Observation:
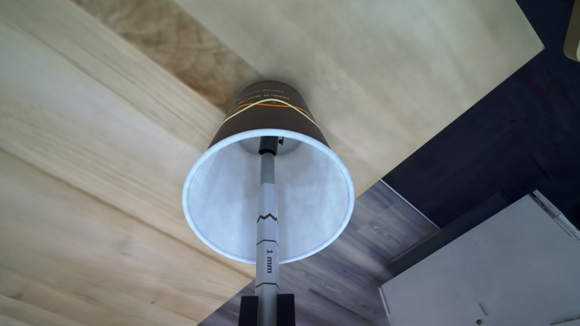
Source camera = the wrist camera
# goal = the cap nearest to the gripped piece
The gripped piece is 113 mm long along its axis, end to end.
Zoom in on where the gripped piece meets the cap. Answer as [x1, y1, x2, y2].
[230, 130, 330, 230]
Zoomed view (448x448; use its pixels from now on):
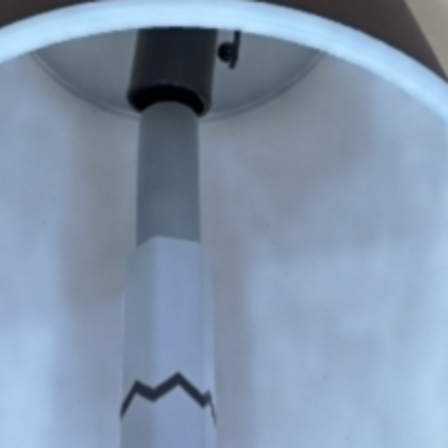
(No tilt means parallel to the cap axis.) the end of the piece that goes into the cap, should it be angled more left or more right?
right
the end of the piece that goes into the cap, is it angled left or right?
left
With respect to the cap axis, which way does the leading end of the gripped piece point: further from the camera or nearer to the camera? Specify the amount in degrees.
further, 21°
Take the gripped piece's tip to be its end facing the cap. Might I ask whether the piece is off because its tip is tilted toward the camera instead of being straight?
No
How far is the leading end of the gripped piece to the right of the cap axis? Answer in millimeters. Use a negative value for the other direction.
0
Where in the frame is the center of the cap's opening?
(168, 103)
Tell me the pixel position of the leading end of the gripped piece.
(168, 124)
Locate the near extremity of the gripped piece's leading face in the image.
(170, 101)
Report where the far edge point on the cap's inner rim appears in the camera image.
(166, 119)
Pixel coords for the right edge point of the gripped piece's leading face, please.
(199, 126)
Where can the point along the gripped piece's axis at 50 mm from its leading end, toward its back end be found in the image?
(168, 410)
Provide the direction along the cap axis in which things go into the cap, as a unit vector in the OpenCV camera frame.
[0.08, -0.90, 0.43]
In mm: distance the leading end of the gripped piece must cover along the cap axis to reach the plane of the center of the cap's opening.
3 mm
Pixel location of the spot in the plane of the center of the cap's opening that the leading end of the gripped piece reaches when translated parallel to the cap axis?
(170, 105)
